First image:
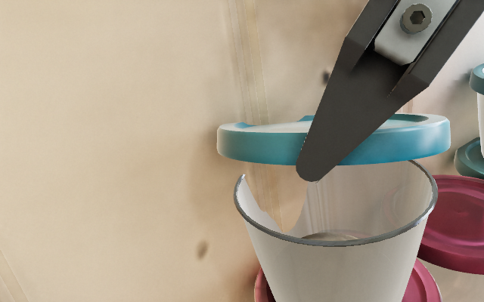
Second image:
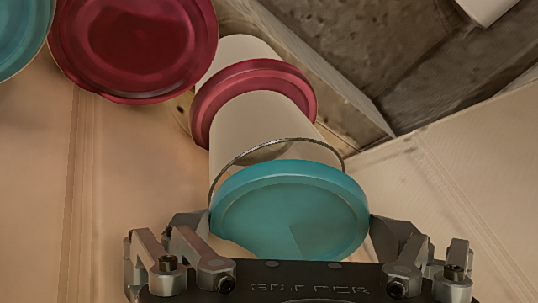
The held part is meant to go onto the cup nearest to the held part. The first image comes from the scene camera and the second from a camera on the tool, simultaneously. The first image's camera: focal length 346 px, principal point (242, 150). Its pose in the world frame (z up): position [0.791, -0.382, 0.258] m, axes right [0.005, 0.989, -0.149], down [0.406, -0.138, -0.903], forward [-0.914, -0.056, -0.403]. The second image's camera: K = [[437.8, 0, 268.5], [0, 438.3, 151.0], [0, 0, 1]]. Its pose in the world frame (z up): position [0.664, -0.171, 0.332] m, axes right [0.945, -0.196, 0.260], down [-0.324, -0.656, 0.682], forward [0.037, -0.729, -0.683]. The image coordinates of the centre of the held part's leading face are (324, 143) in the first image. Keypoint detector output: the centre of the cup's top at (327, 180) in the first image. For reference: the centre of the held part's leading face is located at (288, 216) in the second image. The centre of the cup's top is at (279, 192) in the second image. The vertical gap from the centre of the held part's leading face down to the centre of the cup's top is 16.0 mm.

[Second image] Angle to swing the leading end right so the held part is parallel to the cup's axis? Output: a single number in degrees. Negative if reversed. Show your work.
Leading end at (288, 216)
10 mm back along its center line: (289, 232)
If it were straight, that would be at (294, 231)
The difference has a component of 5.2 px left
At about 2.02 px/mm, that's 5.2 / 2.02 = 2.6 mm
Its back end leans asin(2.6 / 10) = 15° that way, so its leading end points right
So: -15
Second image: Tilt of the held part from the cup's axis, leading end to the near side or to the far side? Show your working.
If it were straight, the held part would be seen about 56° from end-on
It's seen about 51° from end-on
Its back end leans 56 - 51 = 5° to the near side, so its leading end points to the far side
So: far side
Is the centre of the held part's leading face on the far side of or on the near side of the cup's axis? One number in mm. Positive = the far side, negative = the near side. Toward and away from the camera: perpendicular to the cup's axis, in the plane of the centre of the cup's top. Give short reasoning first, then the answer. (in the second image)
The second image: leading end at (288, 216), cup at (279, 192)
The first image: leading end at (324, 143), cup at (327, 180)
Let g be the gap along the axis, d the offset away from the second image's camera, and s the offset to the right in the second image
s ≈ 0.4 mm
In the second image it looks 13.0 mm out along the axis: 0.79 g + 0.61 d = 13.0
In the first image it looks -0.3 mm across the axis (right is positive): -0.97 d + 0.23 s = -0.3
Solving: g = 16.1 mm, d = 0.4 mm
So: 0.4
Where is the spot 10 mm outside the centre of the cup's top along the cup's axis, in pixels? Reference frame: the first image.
(326, 157)
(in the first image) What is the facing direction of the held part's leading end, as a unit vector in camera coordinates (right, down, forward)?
[0.06, 0.99, 0.16]
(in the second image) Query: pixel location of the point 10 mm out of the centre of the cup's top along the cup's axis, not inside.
(284, 206)
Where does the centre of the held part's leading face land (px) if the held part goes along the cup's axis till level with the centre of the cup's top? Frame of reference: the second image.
(279, 192)
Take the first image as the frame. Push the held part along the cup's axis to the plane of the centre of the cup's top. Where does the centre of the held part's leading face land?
(327, 180)
